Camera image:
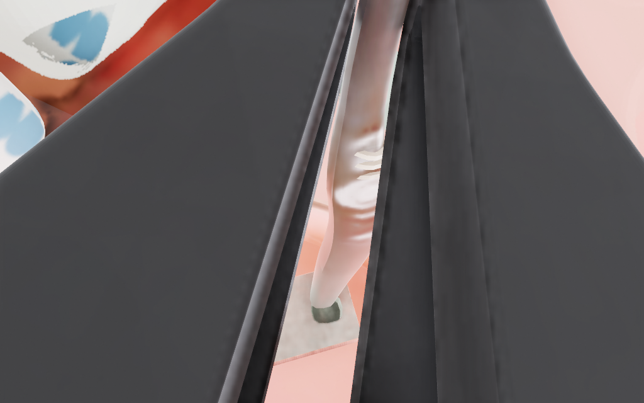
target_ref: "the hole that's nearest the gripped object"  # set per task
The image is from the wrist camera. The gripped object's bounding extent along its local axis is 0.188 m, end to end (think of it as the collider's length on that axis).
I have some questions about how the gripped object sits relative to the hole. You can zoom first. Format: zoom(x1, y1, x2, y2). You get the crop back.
zoom(270, 260, 370, 360)
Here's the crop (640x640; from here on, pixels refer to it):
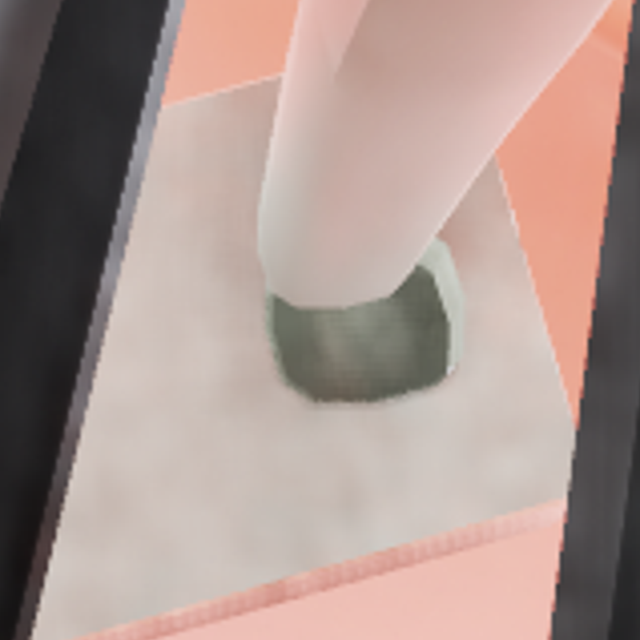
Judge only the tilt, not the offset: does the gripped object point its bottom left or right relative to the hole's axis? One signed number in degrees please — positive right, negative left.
-1
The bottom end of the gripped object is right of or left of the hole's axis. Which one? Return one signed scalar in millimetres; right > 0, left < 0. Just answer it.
-1.8
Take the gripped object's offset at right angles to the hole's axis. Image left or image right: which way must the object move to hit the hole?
Image right
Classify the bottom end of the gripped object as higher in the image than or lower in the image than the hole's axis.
higher
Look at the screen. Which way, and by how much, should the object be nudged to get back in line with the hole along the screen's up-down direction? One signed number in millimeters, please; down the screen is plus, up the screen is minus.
+3.1 mm
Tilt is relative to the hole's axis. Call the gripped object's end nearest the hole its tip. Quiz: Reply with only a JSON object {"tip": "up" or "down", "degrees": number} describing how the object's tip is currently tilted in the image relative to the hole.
{"tip": "down", "degrees": 4}
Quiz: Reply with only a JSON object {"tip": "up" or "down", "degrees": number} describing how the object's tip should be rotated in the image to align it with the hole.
{"tip": "up", "degrees": 4}
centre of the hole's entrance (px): (364, 312)
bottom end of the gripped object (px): (334, 240)
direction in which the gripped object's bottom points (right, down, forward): [-0.07, 0.36, 0.93]
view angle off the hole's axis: 7°
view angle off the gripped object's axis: 12°
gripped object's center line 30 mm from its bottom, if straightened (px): (362, 147)
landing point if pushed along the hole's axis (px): (330, 254)
